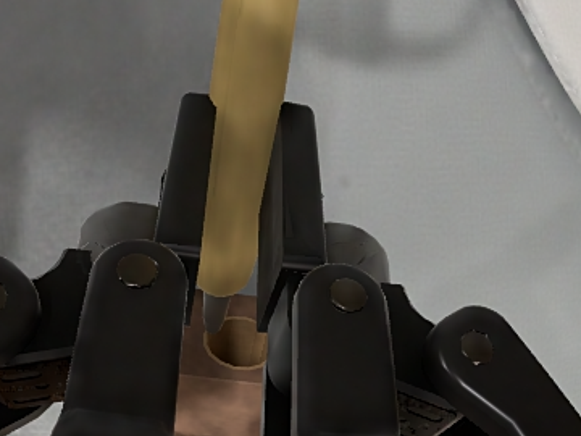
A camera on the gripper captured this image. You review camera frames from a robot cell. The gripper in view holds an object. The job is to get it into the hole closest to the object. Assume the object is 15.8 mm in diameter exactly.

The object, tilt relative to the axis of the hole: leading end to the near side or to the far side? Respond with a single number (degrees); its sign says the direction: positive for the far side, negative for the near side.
5
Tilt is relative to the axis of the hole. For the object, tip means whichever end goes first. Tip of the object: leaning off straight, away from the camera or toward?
Away
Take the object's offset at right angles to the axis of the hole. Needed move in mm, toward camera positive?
2 mm
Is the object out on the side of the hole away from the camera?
Yes
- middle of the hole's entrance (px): (240,342)
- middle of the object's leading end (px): (212,329)
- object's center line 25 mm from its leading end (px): (222,256)
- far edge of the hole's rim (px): (243,319)
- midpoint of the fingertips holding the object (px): (241,135)
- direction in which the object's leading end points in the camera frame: [-0.12, 0.78, 0.62]
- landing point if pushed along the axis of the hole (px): (211,332)
